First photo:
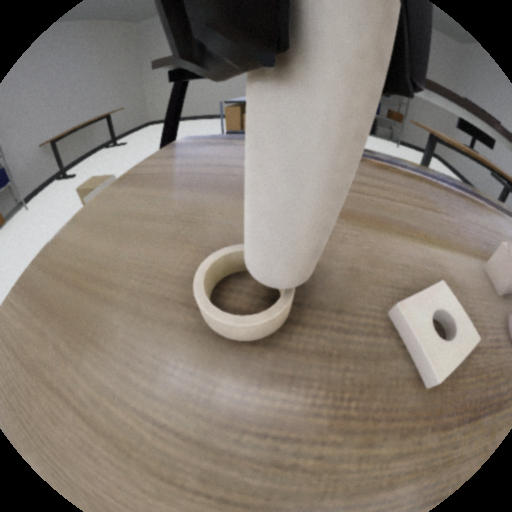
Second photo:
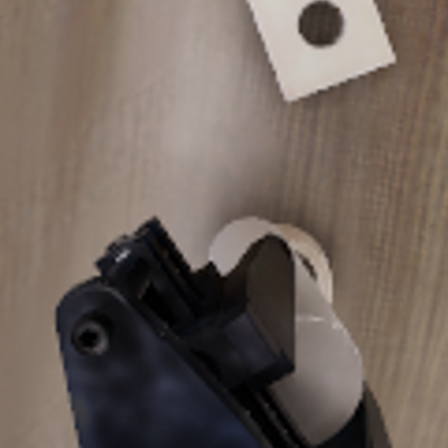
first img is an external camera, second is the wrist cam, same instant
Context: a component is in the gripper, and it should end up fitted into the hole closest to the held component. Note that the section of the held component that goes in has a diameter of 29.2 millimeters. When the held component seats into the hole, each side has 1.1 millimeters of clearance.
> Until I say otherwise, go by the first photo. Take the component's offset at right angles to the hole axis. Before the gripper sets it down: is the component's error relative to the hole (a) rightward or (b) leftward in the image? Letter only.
a
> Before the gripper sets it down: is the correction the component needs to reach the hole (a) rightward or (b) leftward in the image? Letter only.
b
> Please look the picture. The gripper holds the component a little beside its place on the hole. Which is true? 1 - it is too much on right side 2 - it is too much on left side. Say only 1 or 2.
1
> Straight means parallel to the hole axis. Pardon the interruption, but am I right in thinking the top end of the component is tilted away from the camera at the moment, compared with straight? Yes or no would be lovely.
No
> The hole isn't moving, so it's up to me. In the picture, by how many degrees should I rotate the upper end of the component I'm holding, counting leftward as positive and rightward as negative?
3°
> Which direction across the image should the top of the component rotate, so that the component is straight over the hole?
Left
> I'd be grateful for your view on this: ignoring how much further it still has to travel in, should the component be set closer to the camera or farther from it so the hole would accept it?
closer
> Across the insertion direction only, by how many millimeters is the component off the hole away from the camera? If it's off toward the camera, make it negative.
+9 mm
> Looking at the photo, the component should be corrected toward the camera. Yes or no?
Yes
